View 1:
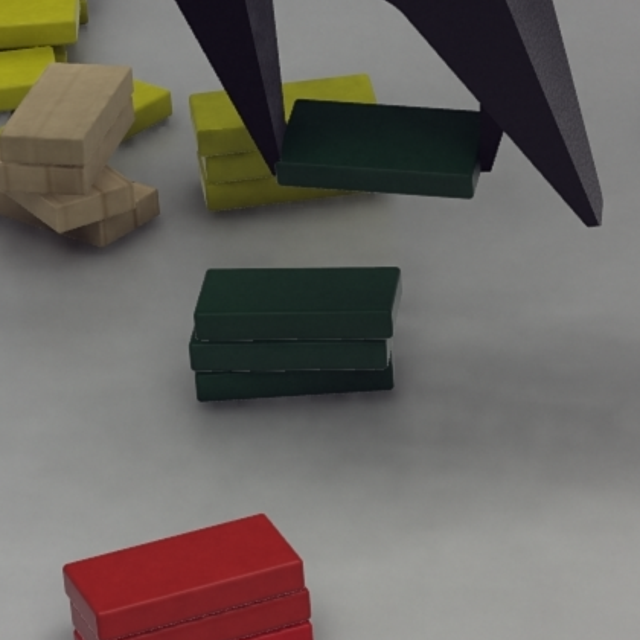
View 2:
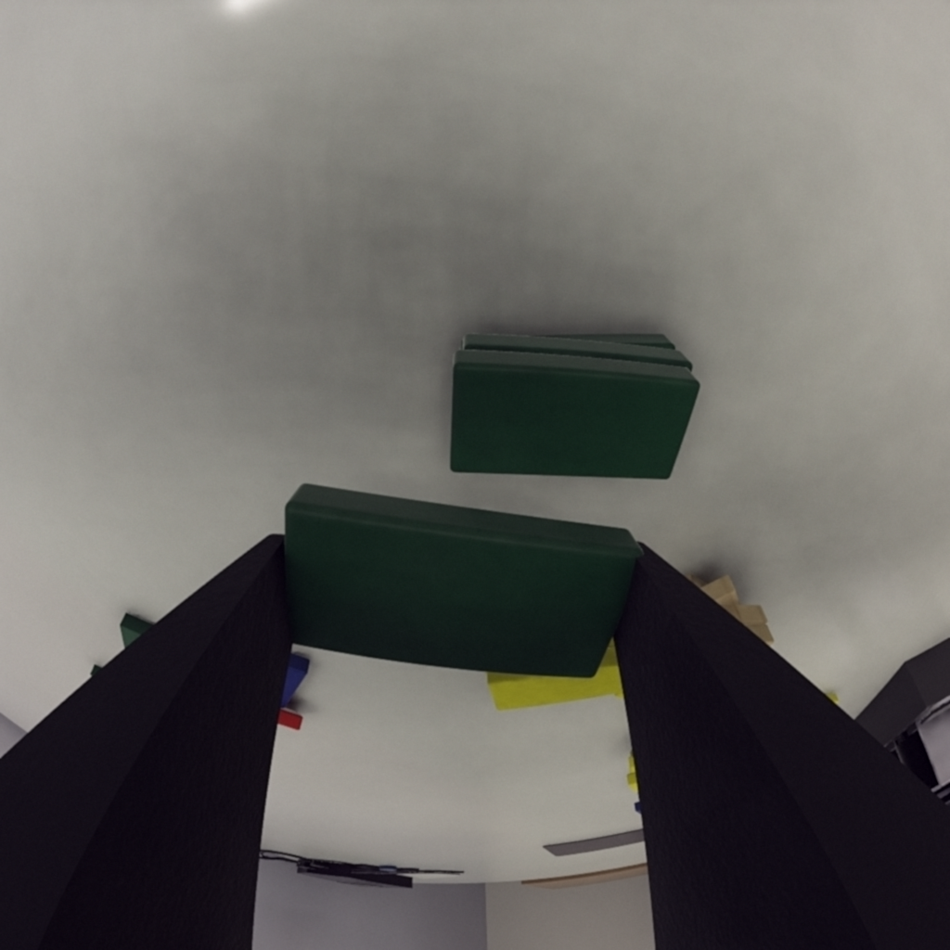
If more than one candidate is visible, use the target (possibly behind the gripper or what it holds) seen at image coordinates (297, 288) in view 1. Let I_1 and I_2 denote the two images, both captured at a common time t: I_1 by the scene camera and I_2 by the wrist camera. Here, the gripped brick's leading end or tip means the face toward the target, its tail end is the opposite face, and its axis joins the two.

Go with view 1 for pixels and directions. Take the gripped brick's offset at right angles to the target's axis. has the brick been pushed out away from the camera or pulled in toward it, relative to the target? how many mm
pushed out away from the camera, 4.2 mm
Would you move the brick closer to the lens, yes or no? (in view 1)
Yes
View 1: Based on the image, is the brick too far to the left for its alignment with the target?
No
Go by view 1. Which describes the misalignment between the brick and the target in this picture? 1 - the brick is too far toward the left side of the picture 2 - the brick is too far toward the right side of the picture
2
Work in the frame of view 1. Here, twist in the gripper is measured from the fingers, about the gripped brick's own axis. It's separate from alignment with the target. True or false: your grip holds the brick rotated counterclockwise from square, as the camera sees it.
False
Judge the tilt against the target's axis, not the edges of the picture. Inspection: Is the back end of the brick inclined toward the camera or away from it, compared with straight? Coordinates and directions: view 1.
The back end is inclined 16° toward the camera.
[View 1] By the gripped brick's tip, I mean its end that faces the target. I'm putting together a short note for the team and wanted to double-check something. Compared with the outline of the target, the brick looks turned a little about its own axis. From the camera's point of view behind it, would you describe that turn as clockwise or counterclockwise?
Clockwise
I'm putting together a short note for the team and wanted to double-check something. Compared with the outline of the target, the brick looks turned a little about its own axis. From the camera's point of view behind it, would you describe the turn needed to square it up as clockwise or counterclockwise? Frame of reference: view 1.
Counterclockwise
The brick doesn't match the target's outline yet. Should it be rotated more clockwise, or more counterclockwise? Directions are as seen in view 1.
It should be rotated more counterclockwise.
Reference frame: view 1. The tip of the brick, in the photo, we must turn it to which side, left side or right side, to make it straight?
left
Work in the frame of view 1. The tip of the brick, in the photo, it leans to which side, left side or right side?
right
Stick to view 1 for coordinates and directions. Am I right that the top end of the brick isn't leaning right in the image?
Yes
